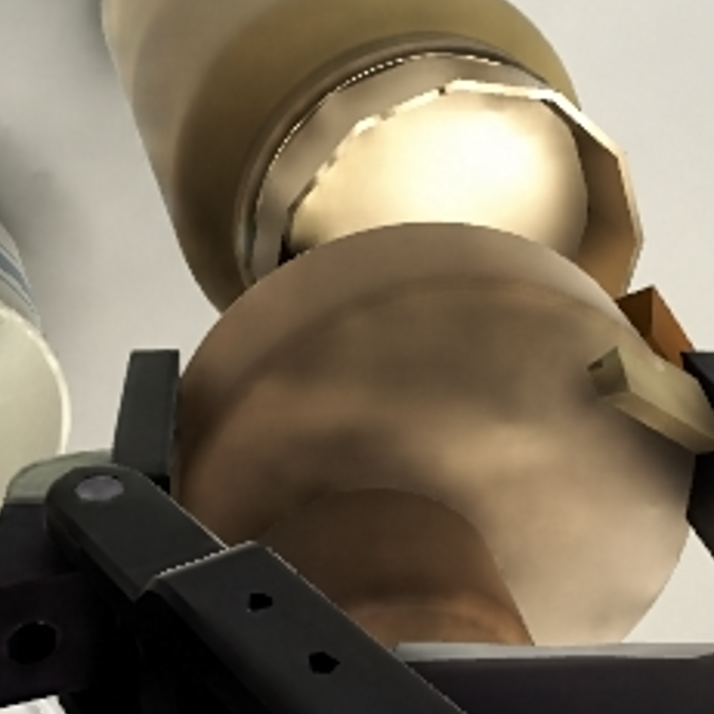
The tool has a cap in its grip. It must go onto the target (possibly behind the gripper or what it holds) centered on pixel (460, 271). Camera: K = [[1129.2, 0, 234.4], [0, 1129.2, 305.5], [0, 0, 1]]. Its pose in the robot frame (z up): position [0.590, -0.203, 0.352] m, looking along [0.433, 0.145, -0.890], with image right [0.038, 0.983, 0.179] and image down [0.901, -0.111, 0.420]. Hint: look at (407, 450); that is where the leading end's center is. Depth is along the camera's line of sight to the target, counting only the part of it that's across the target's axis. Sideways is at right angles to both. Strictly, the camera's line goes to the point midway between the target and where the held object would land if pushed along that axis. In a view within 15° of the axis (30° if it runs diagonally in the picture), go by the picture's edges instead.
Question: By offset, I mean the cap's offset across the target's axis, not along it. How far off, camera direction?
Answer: 4.1 mm too far from the camera.
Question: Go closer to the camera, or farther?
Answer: Closer.
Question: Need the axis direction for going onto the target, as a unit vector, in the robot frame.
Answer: [0.00, 0.00, -1.00]
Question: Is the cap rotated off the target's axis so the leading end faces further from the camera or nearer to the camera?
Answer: Further
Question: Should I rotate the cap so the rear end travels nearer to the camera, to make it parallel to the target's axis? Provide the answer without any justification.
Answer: No
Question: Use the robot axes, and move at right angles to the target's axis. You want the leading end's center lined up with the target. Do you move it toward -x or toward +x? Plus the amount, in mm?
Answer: -x, 16.6 mm
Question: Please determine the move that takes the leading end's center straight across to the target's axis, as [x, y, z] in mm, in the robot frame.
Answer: [-16.6, 17.8, 0.0]
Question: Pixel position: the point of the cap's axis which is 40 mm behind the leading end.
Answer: (482, 615)
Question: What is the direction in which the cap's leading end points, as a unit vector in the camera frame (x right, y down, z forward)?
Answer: [-0.09, -0.39, 0.92]
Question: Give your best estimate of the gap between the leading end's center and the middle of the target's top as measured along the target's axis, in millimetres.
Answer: 26.9 mm
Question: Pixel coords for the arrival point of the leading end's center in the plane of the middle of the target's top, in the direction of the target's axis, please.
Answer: (359, 368)
